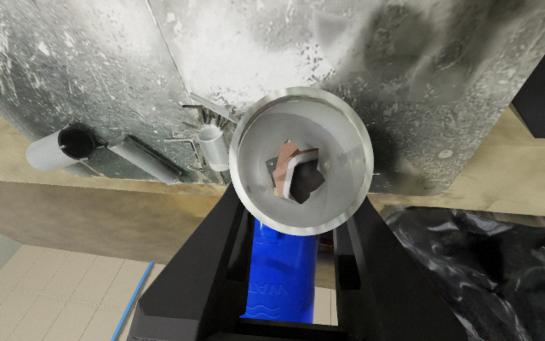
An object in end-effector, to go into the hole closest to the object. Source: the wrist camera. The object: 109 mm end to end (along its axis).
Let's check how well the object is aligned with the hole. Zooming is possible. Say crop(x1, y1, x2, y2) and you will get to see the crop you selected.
crop(190, 60, 390, 260)
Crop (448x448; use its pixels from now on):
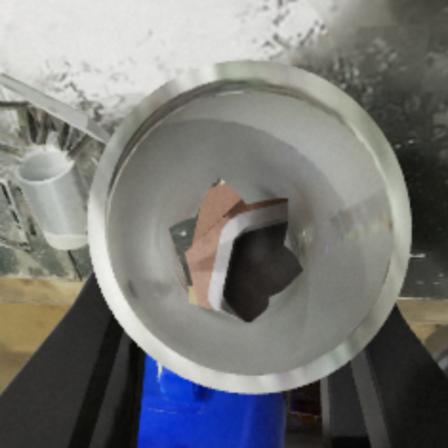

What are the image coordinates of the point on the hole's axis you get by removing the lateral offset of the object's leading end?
[287, 280]

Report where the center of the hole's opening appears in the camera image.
[285, 281]

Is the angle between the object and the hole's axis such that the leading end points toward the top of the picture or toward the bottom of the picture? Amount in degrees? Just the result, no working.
Up, 3°

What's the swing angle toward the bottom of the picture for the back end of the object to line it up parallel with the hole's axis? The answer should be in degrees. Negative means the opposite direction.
-3

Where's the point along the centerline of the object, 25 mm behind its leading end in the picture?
[233, 254]

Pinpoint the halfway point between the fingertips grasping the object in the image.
[235, 211]

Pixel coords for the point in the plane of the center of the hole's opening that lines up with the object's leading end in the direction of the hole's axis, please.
[231, 258]

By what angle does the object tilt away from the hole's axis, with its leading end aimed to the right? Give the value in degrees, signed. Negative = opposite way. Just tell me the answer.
1

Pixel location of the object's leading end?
[232, 256]

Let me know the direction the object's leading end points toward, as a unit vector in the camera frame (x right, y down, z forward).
[0.08, 0.05, 1.00]

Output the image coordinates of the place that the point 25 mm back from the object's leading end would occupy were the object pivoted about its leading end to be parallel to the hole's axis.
[235, 248]

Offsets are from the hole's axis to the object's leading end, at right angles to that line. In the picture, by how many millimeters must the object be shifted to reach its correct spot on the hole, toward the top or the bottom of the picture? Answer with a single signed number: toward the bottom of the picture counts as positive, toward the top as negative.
+7.5 mm

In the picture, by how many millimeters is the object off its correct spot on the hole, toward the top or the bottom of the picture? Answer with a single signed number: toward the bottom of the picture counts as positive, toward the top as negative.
-7.5 mm
